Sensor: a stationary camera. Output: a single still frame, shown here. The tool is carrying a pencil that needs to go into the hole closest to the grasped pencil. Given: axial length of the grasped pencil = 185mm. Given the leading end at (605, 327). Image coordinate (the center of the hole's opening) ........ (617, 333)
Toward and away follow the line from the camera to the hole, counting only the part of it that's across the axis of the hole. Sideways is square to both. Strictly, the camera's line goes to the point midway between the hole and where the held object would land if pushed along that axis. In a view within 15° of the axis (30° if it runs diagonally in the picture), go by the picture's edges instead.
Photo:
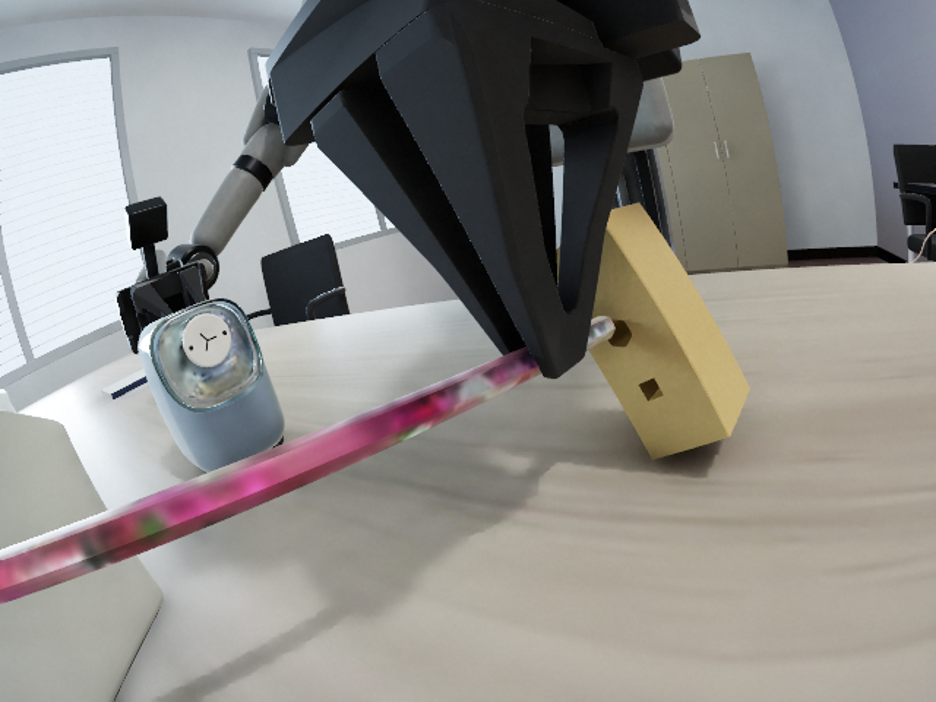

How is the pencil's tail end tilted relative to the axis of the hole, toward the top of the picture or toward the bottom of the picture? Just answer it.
Up
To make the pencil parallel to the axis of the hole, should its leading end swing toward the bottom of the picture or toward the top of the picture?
Up
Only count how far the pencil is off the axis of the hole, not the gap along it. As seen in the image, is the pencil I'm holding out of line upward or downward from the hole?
upward
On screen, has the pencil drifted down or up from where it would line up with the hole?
Up
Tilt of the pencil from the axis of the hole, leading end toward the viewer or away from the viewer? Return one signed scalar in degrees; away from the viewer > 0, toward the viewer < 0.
4
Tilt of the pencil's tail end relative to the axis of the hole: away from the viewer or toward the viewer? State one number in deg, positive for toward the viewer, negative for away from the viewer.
4
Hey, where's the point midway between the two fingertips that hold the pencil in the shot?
(551, 366)
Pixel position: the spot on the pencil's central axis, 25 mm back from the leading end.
(559, 348)
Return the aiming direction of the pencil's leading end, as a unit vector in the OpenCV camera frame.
[0.73, -0.27, 0.63]
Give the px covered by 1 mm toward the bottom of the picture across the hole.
3.2
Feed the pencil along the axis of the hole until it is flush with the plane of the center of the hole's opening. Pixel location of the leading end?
(609, 323)
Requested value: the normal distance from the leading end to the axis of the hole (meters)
0.0038 m
